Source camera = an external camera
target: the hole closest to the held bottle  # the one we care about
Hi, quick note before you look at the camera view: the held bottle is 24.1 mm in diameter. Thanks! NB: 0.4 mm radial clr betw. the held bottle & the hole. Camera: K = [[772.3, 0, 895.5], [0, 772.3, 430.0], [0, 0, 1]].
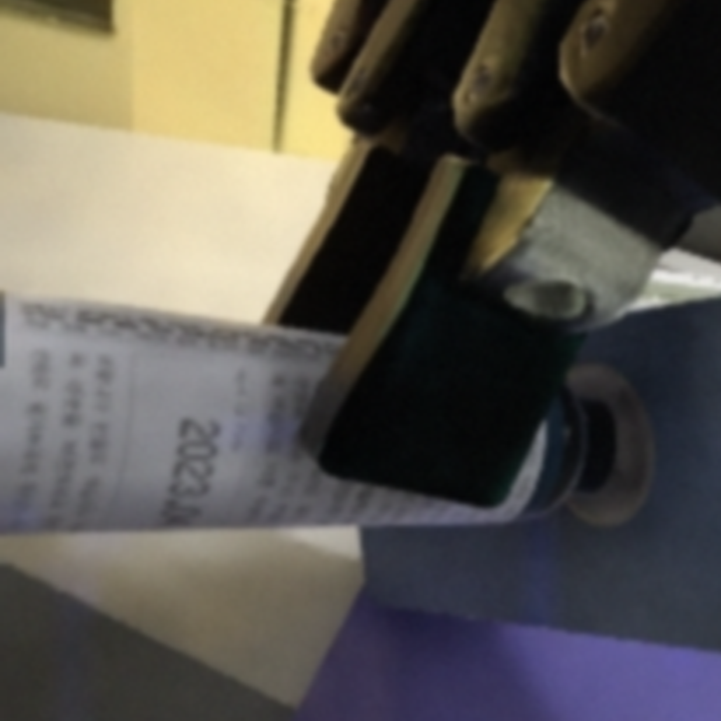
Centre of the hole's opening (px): (595, 445)
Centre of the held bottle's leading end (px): (588, 445)
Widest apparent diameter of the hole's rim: 149 px
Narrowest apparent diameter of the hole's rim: 100 px
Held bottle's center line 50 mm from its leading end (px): (174, 421)
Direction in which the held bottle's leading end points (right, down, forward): [0.60, 0.07, 0.80]
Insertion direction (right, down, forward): [0.49, -0.10, 0.87]
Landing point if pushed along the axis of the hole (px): (603, 443)
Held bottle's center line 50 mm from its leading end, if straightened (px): (196, 501)
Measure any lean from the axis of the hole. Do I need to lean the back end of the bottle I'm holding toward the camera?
Yes.
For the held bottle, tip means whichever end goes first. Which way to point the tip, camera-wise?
Away from the camera.
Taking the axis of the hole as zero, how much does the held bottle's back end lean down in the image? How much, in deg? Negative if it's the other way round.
-11
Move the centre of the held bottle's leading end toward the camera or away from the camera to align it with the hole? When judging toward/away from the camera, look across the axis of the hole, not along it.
Away
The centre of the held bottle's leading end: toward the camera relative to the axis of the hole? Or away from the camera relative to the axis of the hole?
Toward
